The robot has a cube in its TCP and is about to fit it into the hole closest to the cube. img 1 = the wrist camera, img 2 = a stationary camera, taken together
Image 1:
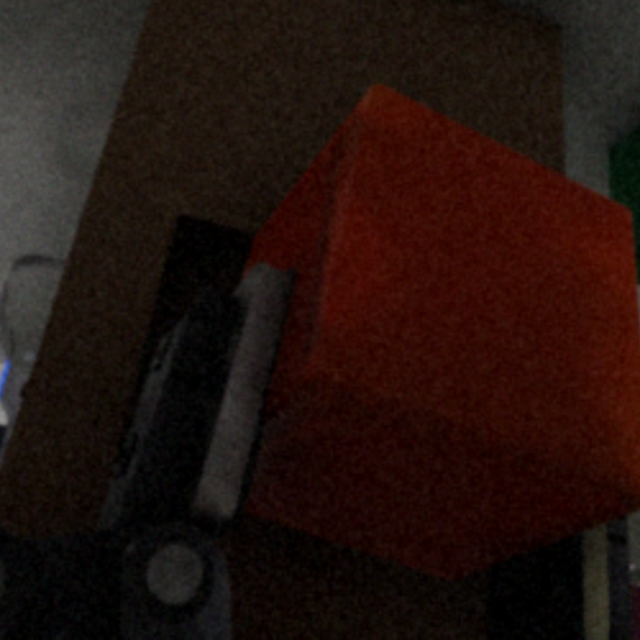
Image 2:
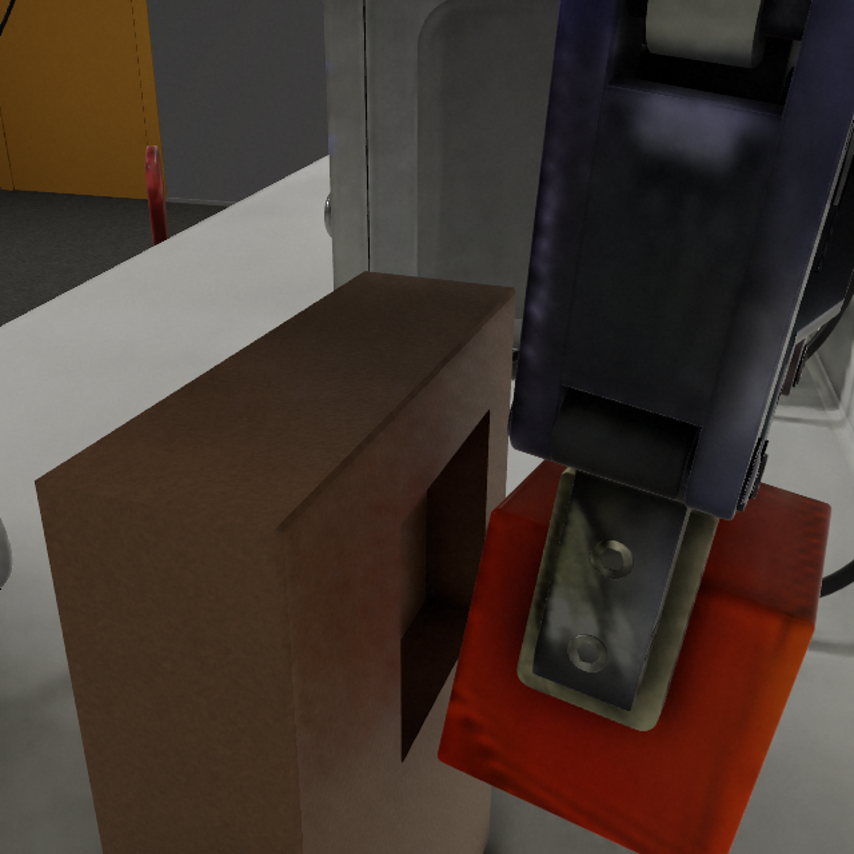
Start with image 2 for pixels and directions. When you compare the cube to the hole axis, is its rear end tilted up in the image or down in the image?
down

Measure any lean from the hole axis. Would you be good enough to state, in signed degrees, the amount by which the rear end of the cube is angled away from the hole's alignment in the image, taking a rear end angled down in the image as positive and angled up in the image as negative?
+9°

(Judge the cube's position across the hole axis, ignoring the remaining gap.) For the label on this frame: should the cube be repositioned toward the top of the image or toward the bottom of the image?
Bottom

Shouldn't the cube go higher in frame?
No

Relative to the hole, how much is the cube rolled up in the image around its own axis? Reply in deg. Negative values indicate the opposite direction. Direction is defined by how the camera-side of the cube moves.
6

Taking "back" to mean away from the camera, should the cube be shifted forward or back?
back

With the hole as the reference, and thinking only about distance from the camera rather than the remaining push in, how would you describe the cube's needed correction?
Further from the camera

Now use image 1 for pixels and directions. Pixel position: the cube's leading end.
[345, 398]

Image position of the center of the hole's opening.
[279, 366]

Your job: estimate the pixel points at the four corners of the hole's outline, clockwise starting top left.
[177, 212], [411, 277], [389, 533], [109, 480]

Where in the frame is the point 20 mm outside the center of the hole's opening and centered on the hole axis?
[311, 334]

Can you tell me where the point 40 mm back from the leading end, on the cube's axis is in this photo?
[469, 302]

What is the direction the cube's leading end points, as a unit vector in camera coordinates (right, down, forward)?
[-0.46, 0.53, 0.71]

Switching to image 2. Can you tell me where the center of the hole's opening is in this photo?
[448, 576]

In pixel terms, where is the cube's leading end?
[511, 580]

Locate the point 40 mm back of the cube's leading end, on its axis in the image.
[725, 663]

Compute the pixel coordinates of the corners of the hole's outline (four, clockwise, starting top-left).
[490, 407], [482, 612], [401, 765], [400, 524]

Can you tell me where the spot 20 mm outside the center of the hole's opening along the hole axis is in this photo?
[544, 596]

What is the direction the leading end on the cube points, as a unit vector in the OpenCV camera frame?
[-0.89, -0.30, 0.33]

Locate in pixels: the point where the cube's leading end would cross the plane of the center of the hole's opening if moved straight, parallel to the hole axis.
[433, 564]

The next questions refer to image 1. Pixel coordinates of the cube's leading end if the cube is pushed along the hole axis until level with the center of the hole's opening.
[317, 418]
